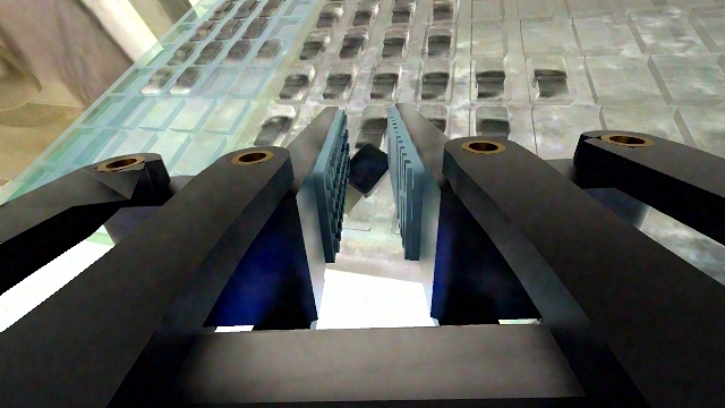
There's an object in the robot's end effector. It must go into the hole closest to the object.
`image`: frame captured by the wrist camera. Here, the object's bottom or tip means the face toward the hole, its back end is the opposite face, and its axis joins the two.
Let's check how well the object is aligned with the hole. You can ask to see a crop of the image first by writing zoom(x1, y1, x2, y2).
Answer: zoom(280, 150, 430, 300)
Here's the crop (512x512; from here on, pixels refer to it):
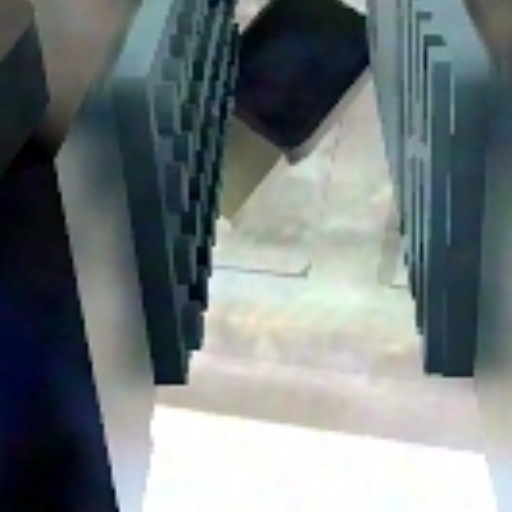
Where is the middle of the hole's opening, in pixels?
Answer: x=259, y=144
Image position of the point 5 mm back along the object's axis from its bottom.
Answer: x=268, y=96
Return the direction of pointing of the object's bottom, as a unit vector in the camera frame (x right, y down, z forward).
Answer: [0.06, 0.32, 0.95]
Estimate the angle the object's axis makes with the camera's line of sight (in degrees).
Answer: 23.1°
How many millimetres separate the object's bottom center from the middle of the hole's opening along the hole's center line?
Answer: 6 mm
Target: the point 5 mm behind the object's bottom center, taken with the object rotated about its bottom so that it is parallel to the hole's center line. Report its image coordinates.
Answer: x=263, y=88
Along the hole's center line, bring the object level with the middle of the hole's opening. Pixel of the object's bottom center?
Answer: x=279, y=142
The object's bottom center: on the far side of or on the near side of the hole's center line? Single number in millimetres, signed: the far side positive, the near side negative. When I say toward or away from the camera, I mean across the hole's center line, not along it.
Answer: -1
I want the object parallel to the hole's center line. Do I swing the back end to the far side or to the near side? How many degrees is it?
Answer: Far side, 15.2°
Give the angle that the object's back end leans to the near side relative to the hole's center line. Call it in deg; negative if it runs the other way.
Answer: 15.2
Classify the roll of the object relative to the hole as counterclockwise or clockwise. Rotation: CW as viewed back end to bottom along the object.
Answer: Clockwise
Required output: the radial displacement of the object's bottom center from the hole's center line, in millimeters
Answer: 3 mm
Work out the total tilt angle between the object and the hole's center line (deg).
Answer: 15.4°
